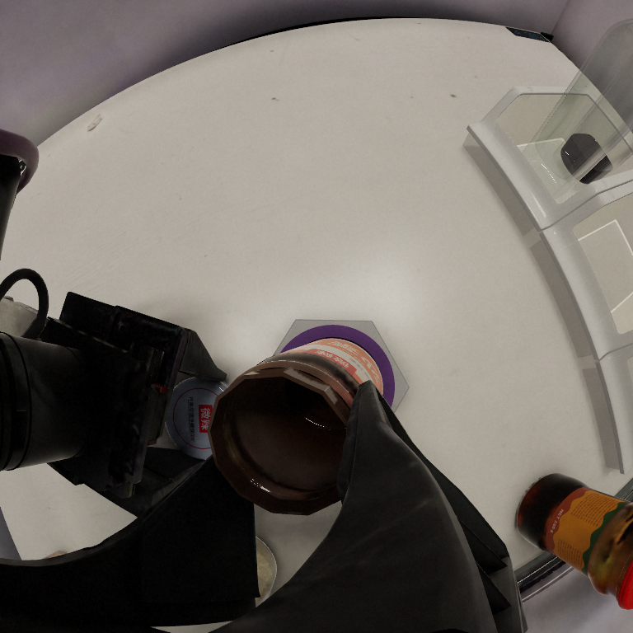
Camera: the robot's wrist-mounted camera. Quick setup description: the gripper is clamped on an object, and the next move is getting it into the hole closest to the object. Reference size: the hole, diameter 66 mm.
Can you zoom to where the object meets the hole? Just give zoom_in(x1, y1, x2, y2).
zoom_in(270, 330, 440, 500)
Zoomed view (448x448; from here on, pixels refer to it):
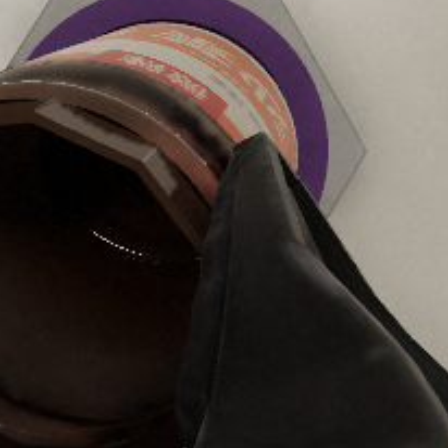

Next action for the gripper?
Tilt the object's rear end 12 degrees right and 12 degrees up in the image, pivoting on its leading end. Then push it straight in.
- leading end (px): [167, 150]
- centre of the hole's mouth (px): [163, 150]
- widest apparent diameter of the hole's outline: 266 px
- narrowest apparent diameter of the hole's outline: 260 px
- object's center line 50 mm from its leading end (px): [111, 213]
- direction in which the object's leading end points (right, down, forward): [0.25, -0.01, 0.97]

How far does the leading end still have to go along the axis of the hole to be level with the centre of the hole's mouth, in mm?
Unclear when looking along the axis: probably 0 to 17 mm. A look from the side would settle it.
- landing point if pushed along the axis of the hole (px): [166, 150]
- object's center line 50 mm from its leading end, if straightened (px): [170, 156]
